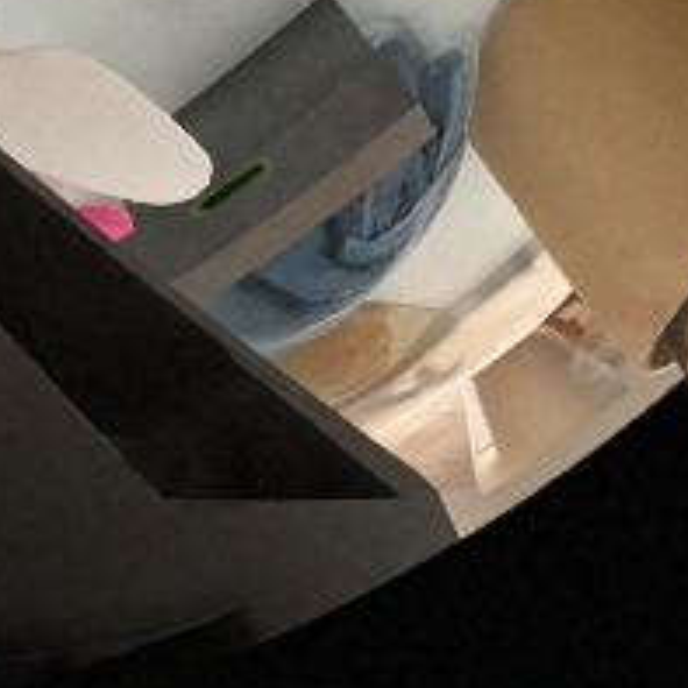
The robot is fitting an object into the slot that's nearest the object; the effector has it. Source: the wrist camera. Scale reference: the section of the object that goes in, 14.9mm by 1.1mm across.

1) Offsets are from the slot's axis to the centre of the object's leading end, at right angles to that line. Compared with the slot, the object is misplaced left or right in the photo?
Right

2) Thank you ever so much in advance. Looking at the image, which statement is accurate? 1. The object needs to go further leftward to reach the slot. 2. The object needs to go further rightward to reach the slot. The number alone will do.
1

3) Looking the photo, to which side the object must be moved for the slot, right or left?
Left

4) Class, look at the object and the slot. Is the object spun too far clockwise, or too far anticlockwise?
anticlockwise

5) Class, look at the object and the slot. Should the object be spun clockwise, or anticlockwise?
clockwise

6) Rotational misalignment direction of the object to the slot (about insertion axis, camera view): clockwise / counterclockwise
counterclockwise

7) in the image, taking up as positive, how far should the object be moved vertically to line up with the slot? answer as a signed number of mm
+9 mm
